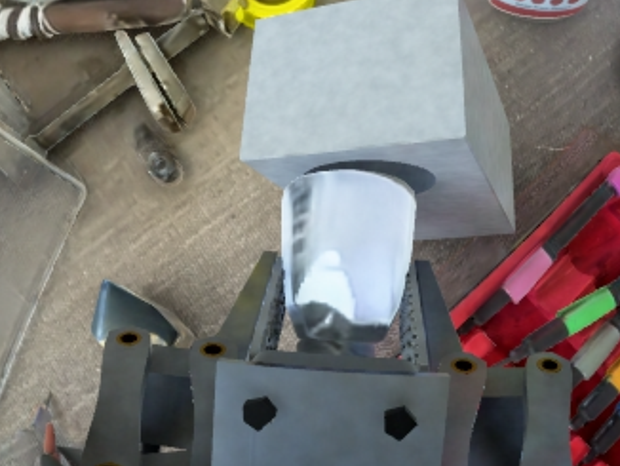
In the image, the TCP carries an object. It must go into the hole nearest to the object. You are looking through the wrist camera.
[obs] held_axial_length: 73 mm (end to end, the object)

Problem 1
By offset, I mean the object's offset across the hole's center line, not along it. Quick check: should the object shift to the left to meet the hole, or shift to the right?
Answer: It should shift to the right.
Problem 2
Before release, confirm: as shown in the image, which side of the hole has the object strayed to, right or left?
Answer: Left
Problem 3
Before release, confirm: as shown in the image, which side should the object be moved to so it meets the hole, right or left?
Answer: Right
